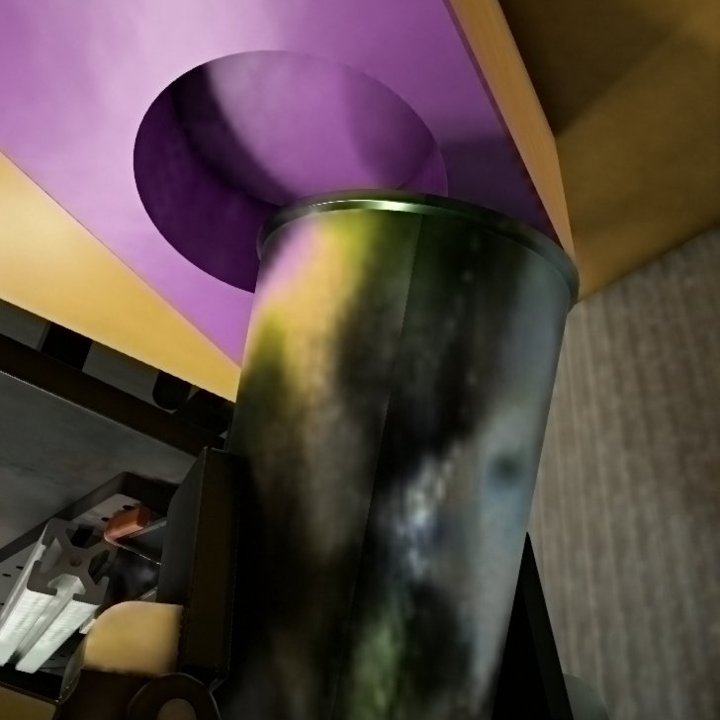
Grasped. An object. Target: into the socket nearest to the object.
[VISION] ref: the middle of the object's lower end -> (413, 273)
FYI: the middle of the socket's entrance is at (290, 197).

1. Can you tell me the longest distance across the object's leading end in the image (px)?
324 px

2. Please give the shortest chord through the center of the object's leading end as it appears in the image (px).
134 px

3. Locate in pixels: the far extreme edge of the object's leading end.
(401, 325)

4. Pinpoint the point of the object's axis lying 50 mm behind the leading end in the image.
(370, 512)

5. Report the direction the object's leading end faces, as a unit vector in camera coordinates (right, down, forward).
[0.19, -0.94, 0.29]

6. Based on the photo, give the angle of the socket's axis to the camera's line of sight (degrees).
41°

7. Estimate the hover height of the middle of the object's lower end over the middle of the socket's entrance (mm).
14 mm

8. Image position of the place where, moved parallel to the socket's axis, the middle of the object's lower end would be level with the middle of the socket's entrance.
(414, 228)

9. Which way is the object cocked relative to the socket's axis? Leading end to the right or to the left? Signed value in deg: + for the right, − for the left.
+6

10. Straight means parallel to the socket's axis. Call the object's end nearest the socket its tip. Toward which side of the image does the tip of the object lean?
Right

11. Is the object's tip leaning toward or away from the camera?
It's leaning toward the camera.

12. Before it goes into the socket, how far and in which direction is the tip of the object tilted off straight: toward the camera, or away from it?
21° toward the camera

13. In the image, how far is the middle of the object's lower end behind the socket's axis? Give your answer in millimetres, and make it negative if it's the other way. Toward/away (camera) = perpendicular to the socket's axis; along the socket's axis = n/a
+5

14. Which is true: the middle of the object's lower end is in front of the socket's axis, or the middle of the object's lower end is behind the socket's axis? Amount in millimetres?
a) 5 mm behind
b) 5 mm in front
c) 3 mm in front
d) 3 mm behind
a
